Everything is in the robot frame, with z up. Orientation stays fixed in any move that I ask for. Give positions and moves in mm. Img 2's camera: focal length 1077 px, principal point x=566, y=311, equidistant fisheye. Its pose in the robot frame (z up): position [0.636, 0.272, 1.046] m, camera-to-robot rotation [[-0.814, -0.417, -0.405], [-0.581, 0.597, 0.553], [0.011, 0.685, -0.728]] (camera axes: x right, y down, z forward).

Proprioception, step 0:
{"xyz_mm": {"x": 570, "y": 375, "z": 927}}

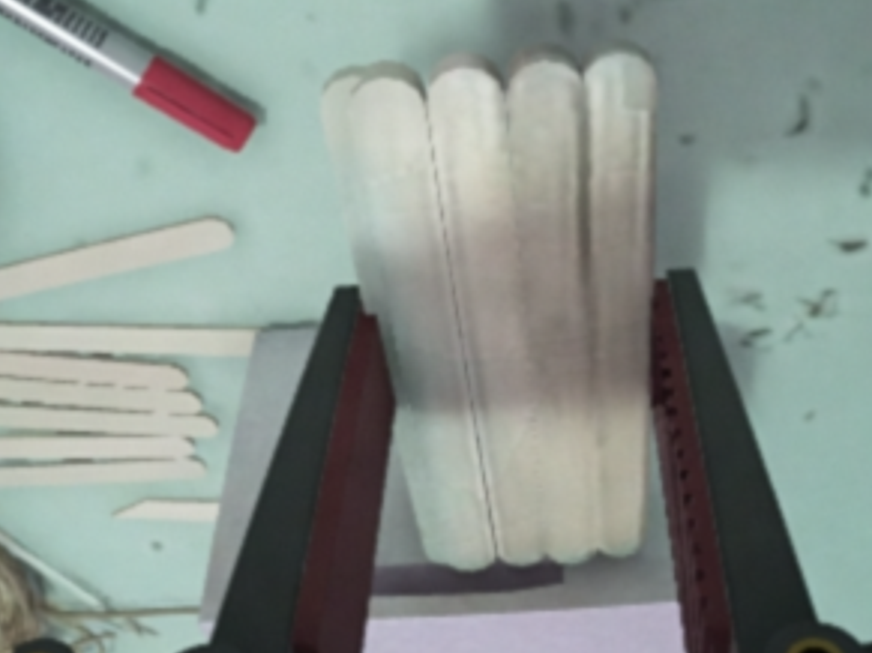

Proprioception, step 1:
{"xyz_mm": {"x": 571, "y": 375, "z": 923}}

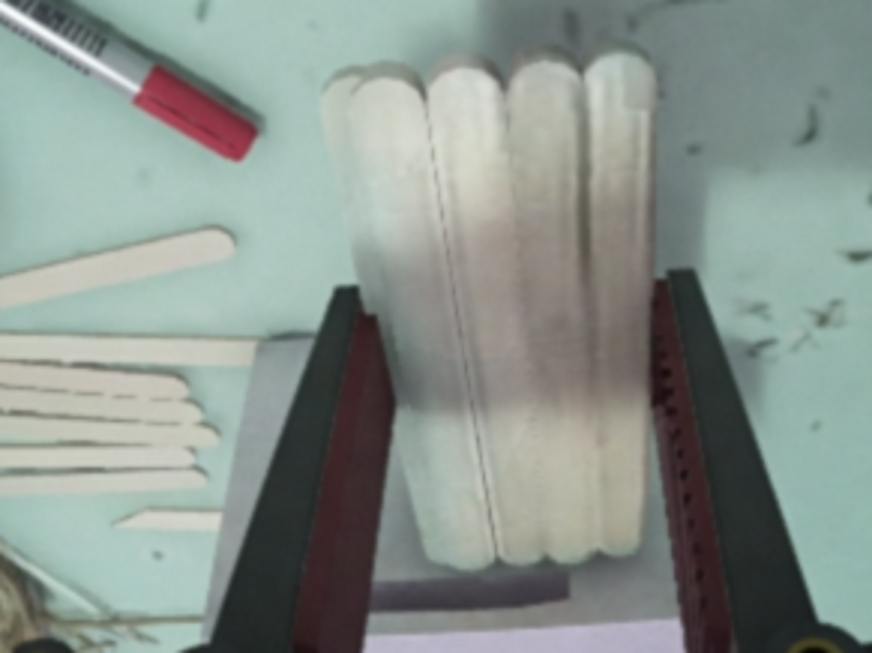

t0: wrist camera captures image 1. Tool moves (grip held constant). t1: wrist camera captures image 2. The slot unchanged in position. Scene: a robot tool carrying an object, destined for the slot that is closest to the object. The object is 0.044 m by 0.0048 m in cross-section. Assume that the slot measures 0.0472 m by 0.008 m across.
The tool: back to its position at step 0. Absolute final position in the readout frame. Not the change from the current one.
{"x": 570, "y": 375, "z": 927}
